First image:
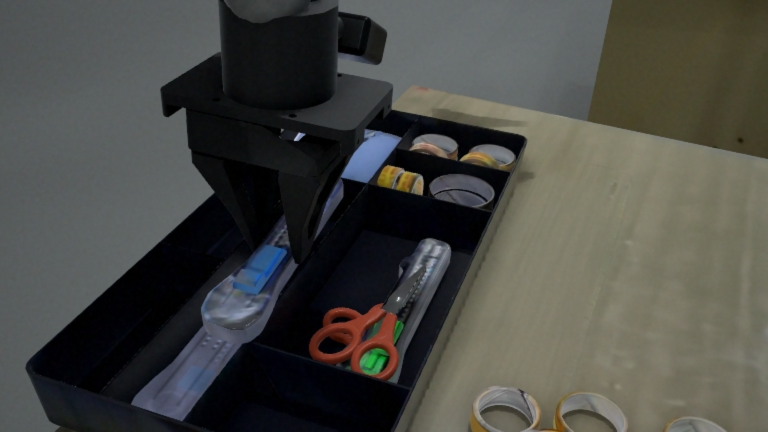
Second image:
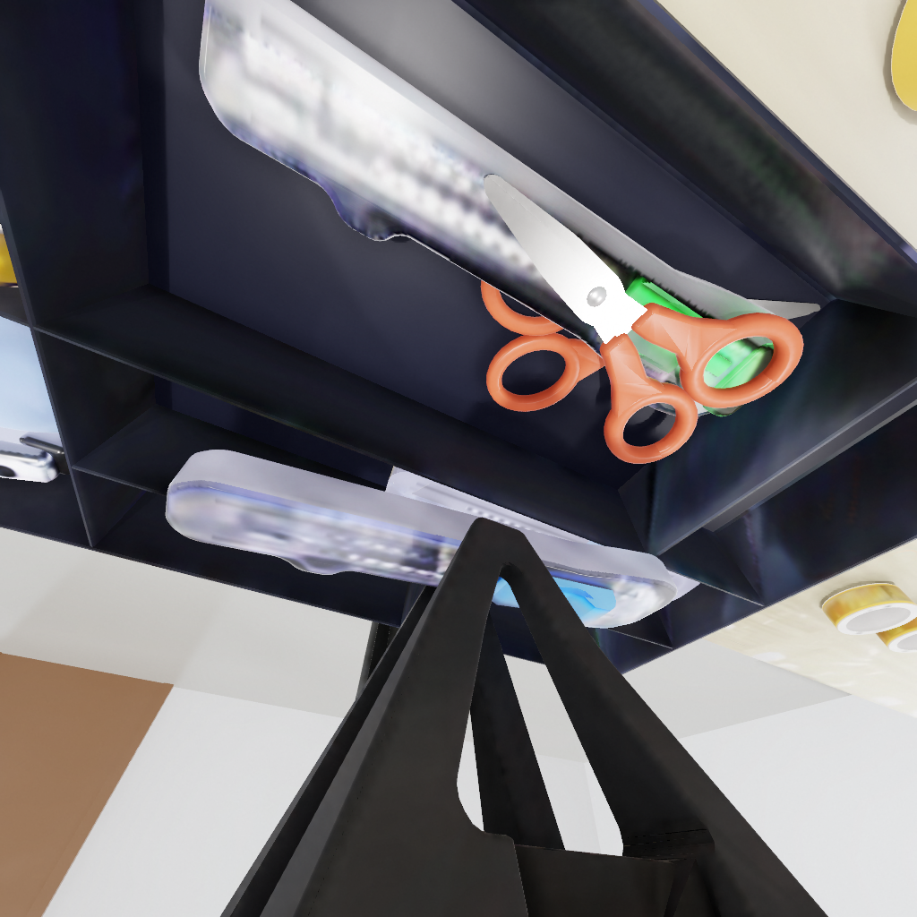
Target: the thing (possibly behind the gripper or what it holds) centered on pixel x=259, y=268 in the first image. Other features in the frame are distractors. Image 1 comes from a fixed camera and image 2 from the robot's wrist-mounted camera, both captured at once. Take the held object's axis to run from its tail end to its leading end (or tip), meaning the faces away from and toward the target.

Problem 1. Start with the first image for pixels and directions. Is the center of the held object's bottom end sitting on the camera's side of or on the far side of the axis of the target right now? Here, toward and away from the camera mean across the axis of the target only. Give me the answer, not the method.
Far side

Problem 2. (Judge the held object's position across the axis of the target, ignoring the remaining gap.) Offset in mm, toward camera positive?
-3 mm

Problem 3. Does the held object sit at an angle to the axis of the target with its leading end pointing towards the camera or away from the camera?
Away

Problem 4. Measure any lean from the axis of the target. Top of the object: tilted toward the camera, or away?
Toward

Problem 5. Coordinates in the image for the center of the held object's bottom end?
(278, 252)

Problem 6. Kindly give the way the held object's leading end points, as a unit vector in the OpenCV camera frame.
[-0.03, 0.79, 0.62]

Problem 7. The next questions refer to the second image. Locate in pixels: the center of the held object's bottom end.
(463, 548)

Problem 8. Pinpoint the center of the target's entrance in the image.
(471, 546)

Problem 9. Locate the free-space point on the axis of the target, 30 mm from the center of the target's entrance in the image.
(472, 638)

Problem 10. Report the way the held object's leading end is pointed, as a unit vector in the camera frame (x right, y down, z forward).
[-0.07, -0.66, 0.75]

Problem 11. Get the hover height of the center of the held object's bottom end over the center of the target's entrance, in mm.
9

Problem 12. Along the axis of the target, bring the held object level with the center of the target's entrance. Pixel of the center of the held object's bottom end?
(463, 525)

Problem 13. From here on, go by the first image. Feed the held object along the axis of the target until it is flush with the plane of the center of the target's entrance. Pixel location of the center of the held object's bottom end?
(278, 265)

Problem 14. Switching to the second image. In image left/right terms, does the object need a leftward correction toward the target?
No
